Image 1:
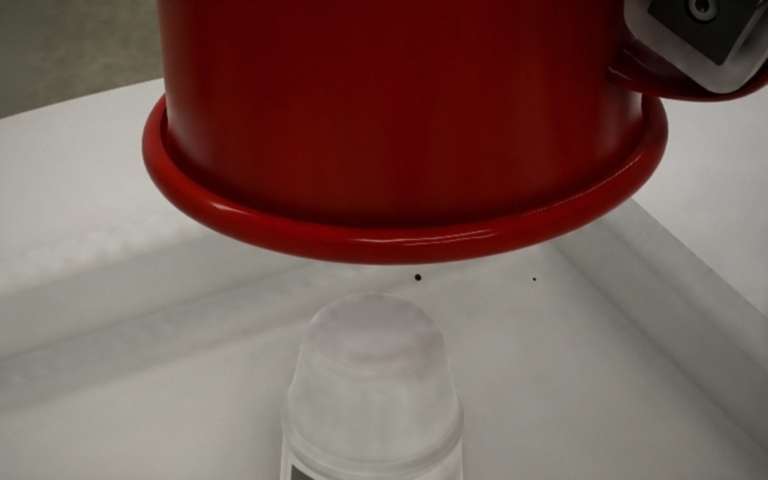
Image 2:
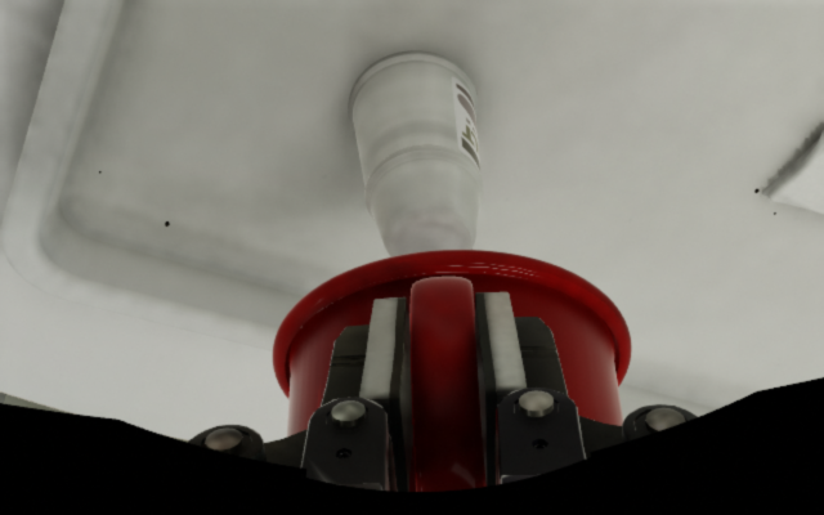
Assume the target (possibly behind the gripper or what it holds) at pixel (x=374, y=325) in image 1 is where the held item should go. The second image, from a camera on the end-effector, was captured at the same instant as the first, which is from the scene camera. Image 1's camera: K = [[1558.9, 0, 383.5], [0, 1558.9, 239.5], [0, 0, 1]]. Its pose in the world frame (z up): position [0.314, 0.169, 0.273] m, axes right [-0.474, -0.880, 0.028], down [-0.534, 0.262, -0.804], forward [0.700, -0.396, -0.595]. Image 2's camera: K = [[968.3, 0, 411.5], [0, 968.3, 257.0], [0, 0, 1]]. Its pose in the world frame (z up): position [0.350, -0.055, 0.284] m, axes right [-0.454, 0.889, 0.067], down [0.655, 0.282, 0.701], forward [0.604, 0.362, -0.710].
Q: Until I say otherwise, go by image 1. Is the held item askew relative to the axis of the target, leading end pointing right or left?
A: right
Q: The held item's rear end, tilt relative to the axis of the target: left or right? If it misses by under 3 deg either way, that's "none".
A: left
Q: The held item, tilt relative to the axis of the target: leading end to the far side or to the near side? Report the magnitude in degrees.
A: 6 deg to the near side
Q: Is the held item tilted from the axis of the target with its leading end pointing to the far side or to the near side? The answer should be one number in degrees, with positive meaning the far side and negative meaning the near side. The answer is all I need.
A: -6
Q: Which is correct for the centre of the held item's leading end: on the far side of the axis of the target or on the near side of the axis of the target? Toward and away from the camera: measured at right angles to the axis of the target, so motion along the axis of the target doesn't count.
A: near side
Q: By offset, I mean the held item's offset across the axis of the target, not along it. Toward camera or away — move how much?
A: 4.2 mm away from the camera.
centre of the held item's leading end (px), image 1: [404, 138]
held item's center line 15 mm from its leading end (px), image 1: [402, 60]
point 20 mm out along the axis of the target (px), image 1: [377, 244]
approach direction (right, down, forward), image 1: [-0.03, 0.80, 0.59]
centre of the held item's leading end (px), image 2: [450, 354]
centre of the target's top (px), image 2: [431, 247]
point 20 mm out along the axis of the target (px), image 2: [436, 295]
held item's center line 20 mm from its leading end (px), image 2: [453, 422]
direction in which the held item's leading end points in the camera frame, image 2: [-0.01, -0.78, 0.63]
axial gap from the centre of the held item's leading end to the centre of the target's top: 46.7 mm
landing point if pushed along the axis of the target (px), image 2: [435, 232]
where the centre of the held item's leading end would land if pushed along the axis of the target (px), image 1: [396, 340]
